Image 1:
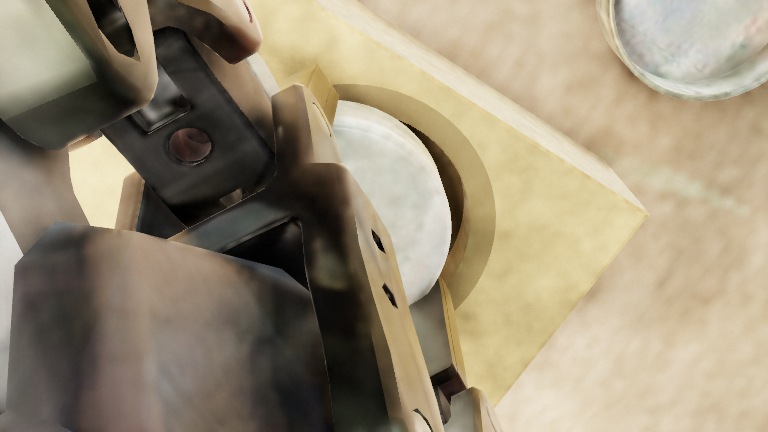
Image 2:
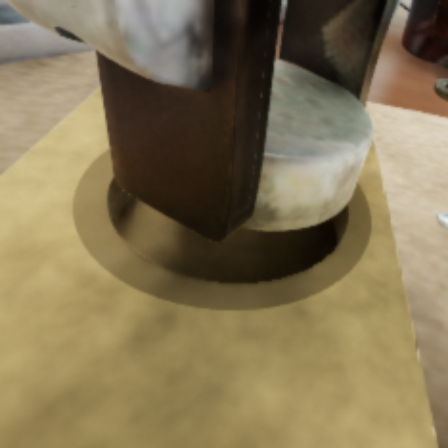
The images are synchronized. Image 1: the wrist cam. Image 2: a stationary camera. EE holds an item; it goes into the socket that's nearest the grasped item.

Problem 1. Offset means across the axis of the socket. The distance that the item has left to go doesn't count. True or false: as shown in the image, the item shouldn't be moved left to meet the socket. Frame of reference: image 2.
False
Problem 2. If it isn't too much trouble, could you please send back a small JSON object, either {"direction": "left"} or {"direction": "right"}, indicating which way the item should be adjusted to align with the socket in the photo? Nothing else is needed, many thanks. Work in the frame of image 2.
{"direction": "left"}
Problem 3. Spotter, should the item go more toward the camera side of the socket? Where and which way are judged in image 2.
Yes
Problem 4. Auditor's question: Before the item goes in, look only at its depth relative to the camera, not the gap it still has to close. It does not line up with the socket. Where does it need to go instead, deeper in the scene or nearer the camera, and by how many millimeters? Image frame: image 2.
Nearer the camera, 5.7 mm
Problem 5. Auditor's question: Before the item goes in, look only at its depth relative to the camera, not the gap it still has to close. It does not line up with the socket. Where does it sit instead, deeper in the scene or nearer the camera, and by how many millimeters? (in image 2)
Deeper in the scene, 5.7 mm
